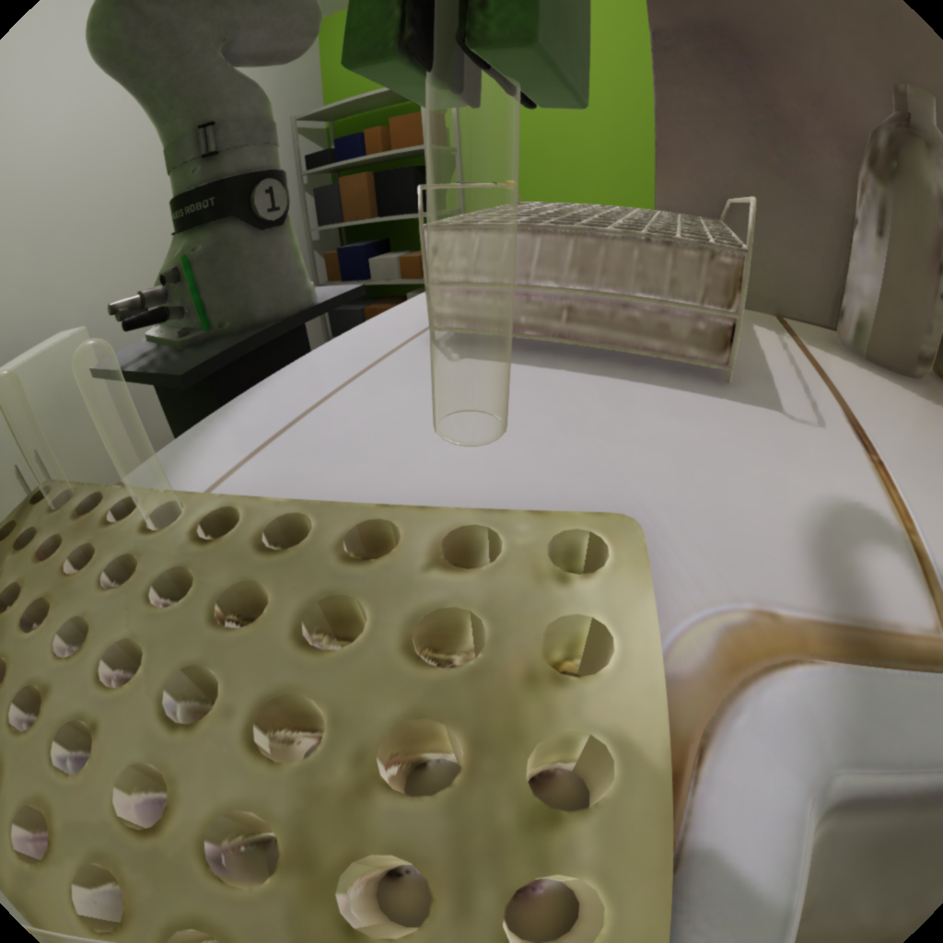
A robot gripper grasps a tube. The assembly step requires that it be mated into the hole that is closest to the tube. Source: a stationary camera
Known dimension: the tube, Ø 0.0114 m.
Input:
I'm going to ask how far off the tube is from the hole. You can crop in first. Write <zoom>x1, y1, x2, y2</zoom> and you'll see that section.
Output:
<zoom>80, 120, 640, 680</zoom>
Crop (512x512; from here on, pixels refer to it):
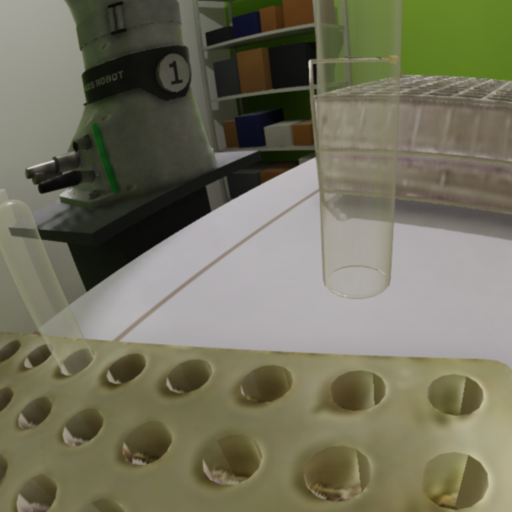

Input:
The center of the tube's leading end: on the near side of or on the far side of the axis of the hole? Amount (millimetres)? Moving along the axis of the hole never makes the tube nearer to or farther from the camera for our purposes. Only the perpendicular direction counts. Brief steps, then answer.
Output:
Leading end at [356, 281], hole at [358, 389]
Gap along the axis ≈ 28.2 mm
Pushed straight in, it lands at [365, 397]
Its miss has a component of 8.6 px to the near side
Scale that way ≈ 3.35 px/mm
Offset = 8.6 / 3.35 = 2.6 mm
=> 2.6 mm to the near side

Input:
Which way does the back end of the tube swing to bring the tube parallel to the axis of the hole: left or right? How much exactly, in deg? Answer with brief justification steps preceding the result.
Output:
Leading end at [356, 281]
30 mm back along its center line: [358, 98]
If it were straight, that would be at [343, 98]
The difference has a component of 14.9 px right
At about 7.21 px/mm, that's 14.9 / 7.21 = 2.1 mm
Its back end leans asin(2.1 / 30) = 4° that way, so its leading end points left
=> 4° left

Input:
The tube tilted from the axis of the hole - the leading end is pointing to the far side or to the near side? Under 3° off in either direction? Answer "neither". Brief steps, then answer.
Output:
Leading end at [356, 281]
30 mm back along its center line: [358, 98]
If it were straight, that would be at [343, 98]
The difference has a component of 0.3 px to the near side
At about 0.54 px/mm, that's 0.3 / 0.54 = 0.6 mm
Its back end leans asin(0.6 / 30) = 1° that way, so its leading end points to the far side
=> neither
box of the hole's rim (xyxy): [329, 370, 386, 410]
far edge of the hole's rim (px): [356, 370]
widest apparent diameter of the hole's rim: 57 px
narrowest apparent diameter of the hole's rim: 40 px
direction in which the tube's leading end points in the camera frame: [-0.01, 0.80, 0.60]
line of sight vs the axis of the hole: 45°
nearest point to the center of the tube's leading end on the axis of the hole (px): [347, 274]
